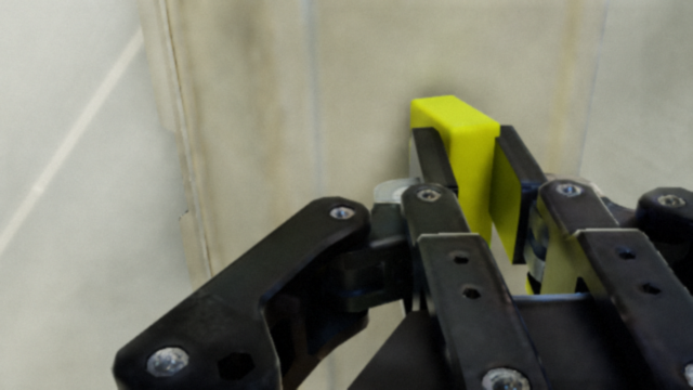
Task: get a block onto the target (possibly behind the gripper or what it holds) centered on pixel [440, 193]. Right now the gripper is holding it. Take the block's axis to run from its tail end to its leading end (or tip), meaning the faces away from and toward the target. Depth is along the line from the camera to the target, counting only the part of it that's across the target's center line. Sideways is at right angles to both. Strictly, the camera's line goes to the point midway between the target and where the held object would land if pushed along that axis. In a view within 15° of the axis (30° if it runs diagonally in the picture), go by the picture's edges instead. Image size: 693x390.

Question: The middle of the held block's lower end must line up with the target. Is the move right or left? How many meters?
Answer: Right, 0.0013 m
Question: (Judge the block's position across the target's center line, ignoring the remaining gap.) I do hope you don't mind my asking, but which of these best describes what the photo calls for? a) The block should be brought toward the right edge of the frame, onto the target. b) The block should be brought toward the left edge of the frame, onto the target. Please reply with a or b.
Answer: a
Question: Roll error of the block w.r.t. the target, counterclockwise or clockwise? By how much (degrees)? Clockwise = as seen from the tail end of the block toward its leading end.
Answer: Clockwise, 1°
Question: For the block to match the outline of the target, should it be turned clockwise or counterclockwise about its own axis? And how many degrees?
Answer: Counterclockwise, 1°
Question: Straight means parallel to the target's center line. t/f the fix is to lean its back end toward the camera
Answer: false
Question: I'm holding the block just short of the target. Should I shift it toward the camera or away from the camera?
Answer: I should shift it away from the camera.
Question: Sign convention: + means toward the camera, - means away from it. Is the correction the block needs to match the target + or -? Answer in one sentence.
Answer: The correction is -.
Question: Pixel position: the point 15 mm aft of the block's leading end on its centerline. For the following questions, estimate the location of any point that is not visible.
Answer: [449, 206]
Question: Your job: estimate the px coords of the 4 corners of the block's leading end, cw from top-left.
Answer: [409, 98], [453, 93], [445, 262], [406, 270]
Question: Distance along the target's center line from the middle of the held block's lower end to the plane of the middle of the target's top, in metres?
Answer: 0.0053 m
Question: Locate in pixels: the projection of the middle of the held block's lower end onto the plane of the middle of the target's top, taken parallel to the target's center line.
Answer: [422, 179]
